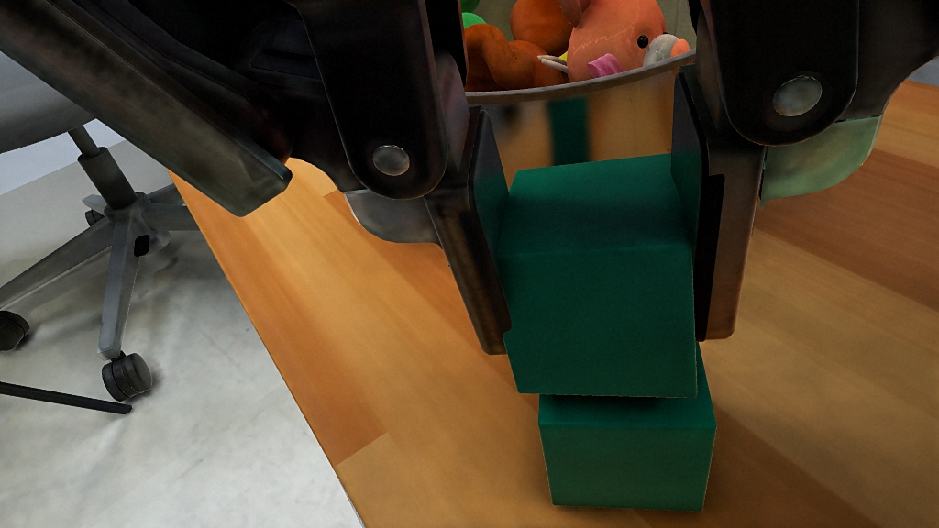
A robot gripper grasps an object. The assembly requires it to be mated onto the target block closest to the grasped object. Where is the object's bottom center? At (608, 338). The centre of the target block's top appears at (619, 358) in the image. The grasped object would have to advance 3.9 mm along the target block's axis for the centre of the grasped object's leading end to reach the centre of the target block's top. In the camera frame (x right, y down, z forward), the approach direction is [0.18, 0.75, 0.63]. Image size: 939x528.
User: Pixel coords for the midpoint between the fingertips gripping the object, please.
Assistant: (600, 312)
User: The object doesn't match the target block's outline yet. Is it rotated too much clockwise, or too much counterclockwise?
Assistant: It's rotated too much clockwise.
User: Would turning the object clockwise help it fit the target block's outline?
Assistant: No.
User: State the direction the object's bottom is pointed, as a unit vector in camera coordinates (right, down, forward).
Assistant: [0.24, 0.82, 0.52]
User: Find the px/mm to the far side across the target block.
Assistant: 4.2
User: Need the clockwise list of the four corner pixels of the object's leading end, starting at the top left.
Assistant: (542, 292), (688, 287), (697, 400), (517, 395)
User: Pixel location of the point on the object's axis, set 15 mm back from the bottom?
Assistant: (598, 272)
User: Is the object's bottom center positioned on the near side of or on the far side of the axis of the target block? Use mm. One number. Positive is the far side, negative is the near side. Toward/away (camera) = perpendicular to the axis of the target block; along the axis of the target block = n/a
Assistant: 2
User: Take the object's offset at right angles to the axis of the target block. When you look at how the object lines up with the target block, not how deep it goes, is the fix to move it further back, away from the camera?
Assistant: No
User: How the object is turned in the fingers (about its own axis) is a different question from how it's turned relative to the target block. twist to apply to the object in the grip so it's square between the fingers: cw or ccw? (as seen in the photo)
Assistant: ccw
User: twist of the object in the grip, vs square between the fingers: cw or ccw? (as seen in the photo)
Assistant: cw
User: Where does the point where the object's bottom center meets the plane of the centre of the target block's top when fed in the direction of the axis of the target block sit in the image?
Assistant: (608, 351)
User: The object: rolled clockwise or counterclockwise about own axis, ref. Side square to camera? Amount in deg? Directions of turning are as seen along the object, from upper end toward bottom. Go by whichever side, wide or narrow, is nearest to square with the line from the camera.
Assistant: clockwise, 9°
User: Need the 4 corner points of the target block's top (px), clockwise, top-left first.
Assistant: (544, 304), (691, 300), (717, 428), (536, 424)
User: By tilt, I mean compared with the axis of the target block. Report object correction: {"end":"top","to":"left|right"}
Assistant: {"end":"top","to":"right"}
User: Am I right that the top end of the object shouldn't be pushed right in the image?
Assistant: No
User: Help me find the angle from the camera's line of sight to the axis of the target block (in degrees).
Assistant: 40°
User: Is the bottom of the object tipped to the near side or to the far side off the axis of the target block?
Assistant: near side
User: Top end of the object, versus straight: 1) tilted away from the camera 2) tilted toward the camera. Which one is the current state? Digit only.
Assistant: 1
